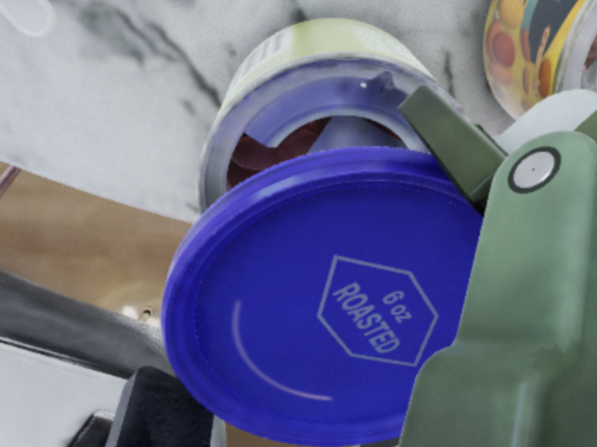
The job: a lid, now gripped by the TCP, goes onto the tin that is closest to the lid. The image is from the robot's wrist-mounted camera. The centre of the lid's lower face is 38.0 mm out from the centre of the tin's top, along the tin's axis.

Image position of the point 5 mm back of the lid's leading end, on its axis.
(357, 326)
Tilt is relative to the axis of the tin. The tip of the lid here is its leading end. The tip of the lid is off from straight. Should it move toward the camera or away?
away
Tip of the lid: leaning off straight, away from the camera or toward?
Toward
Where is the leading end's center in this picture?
(354, 311)
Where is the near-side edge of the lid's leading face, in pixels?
(320, 150)
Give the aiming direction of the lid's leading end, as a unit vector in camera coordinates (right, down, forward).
[-0.11, -0.53, 0.84]
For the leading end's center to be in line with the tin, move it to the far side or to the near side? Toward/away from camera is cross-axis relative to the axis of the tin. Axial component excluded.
near side
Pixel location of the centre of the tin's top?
(342, 199)
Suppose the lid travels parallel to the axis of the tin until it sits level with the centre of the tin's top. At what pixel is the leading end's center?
(338, 225)
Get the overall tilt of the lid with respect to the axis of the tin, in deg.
2
